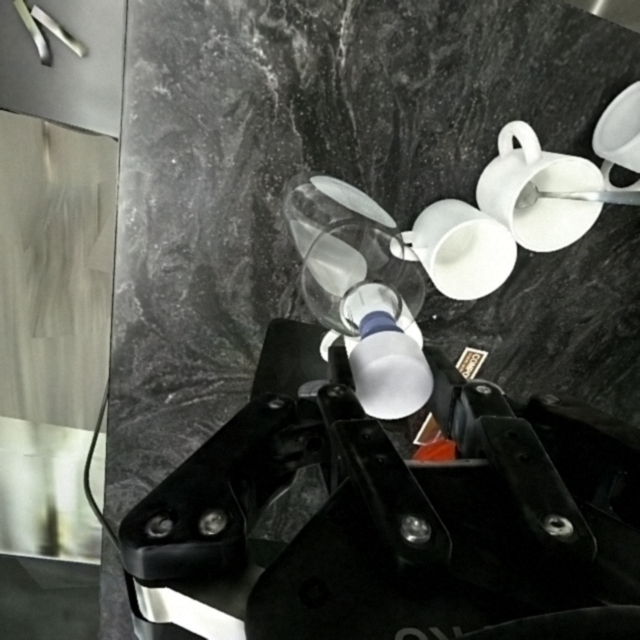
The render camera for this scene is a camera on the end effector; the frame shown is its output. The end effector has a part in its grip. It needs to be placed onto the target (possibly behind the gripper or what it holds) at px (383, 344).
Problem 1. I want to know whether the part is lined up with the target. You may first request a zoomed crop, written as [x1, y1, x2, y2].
[330, 270, 450, 390]
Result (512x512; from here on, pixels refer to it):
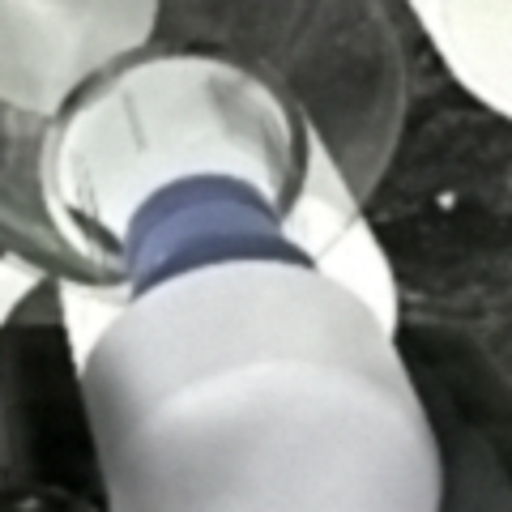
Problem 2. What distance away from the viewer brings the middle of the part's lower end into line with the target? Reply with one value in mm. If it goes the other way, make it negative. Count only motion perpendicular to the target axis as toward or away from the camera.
-3.3
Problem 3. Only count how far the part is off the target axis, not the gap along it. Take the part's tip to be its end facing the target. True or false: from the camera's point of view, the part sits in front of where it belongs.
False
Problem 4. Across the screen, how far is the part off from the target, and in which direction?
1.6 mm to the left
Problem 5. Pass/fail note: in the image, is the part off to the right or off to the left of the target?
Off to the left
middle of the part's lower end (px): (235, 397)
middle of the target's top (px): (228, 319)
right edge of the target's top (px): (328, 289)
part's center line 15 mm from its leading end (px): (266, 494)
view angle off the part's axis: 38°
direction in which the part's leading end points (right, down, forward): [-0.05, -0.49, 0.87]
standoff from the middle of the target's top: 8.4 mm
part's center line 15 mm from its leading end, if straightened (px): (265, 495)
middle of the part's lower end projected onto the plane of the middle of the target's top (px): (221, 349)
